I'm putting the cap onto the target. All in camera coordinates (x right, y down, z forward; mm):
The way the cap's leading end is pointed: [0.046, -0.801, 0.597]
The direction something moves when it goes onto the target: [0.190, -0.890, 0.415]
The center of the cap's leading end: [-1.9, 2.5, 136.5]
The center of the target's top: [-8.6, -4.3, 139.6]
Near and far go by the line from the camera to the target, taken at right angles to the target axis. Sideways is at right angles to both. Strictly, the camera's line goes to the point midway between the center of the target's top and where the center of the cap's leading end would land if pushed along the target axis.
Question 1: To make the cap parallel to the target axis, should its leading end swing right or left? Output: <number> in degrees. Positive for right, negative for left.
6
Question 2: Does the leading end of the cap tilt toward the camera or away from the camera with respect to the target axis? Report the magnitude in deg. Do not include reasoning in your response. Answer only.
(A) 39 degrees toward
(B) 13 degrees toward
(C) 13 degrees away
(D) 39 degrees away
C
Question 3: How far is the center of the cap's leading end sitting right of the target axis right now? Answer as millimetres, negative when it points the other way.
7.9
